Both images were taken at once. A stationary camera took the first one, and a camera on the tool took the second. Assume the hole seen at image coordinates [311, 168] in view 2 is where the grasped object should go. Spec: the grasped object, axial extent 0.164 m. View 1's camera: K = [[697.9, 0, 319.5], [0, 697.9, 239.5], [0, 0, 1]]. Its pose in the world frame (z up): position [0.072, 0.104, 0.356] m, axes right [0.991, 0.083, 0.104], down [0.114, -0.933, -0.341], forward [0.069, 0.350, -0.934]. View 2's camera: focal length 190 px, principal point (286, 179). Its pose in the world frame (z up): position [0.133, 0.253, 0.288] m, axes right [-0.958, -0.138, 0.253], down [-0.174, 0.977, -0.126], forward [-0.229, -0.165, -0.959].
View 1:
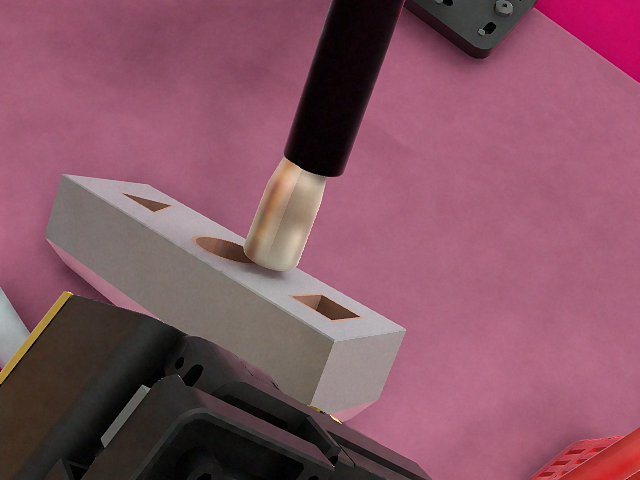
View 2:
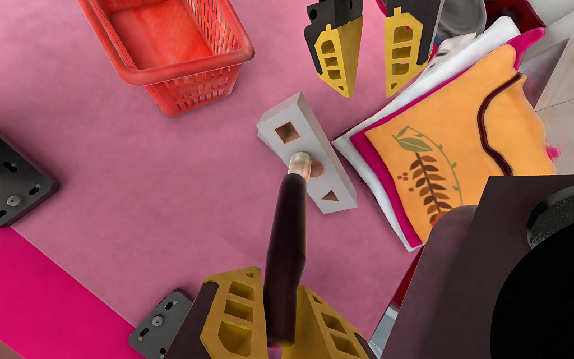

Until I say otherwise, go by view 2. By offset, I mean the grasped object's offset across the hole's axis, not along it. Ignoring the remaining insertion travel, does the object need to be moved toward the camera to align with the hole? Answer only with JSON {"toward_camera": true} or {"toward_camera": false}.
{"toward_camera": false}
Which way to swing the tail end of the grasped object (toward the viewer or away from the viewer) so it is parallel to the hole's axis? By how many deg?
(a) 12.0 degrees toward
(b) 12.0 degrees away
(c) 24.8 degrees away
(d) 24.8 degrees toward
b
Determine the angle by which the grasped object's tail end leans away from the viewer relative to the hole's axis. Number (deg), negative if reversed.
-12.0
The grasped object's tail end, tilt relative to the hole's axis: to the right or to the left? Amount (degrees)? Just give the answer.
right, 4.1 degrees
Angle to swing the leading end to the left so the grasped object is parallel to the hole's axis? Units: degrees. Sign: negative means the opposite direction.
-4.1
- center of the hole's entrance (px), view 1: (229, 249)
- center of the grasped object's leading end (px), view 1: (269, 257)
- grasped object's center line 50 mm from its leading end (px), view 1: (308, 145)
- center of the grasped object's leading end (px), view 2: (300, 160)
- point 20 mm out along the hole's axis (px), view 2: (309, 180)
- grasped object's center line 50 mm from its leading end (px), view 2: (298, 186)
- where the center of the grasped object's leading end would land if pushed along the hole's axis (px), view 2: (301, 158)
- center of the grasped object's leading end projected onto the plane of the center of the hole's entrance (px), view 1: (266, 268)
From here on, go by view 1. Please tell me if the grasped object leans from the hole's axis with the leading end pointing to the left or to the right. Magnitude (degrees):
right, 0.9 degrees
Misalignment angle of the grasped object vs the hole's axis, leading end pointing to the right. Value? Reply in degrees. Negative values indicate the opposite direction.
0.9
